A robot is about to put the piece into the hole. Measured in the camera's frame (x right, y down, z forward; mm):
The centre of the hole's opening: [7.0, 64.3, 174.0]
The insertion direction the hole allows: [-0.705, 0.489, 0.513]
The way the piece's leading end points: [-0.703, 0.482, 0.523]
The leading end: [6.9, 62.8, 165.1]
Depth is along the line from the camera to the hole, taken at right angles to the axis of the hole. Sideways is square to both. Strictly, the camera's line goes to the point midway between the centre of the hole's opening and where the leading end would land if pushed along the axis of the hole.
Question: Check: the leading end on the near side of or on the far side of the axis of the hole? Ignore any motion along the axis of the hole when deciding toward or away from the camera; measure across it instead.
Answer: near side
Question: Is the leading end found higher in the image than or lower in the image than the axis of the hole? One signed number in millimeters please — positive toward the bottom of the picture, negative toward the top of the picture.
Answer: 2
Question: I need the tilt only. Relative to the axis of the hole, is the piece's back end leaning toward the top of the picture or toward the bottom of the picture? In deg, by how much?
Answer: 0°
